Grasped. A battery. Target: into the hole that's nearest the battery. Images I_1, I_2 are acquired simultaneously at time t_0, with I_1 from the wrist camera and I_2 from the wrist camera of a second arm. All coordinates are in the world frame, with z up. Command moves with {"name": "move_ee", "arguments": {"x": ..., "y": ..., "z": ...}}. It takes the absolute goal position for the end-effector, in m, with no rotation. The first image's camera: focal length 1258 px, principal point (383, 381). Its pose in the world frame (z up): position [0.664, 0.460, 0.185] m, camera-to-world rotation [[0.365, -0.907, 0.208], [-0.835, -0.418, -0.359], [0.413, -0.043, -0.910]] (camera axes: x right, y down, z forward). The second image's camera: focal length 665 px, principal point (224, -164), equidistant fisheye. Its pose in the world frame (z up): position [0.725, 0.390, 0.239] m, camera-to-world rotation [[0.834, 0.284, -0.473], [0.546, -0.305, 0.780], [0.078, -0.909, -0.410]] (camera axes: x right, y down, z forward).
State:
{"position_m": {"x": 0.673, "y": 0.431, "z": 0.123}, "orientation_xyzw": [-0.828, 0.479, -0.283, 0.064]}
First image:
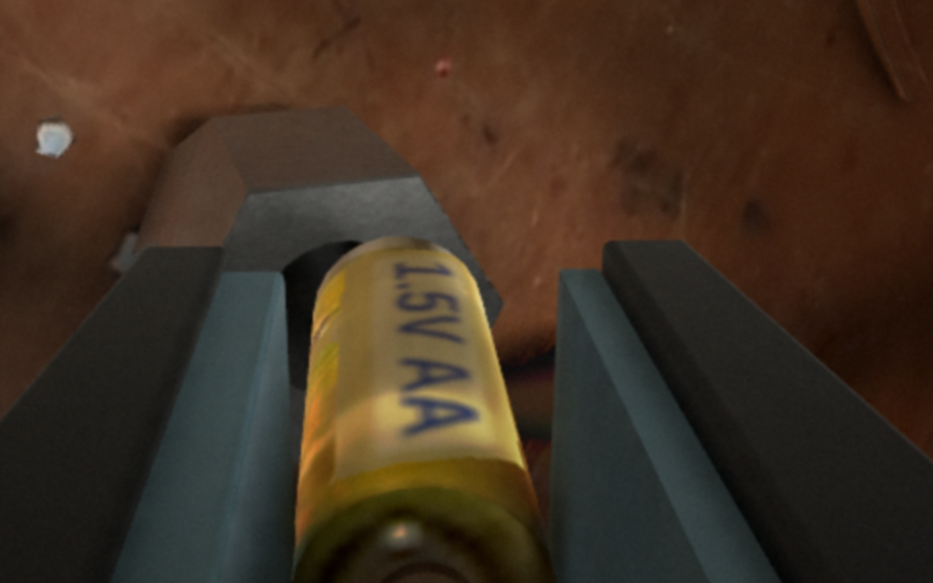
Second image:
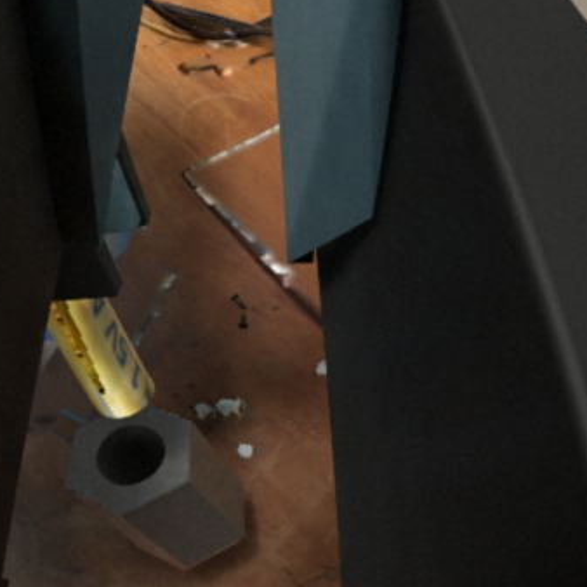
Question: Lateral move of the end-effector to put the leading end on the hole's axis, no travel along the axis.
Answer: {"name": "move_ee", "arguments": {"x": 0.665, "y": 0.425, "z": 0.119}}
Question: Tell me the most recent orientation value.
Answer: [-0.828, 0.479, -0.283, 0.064]
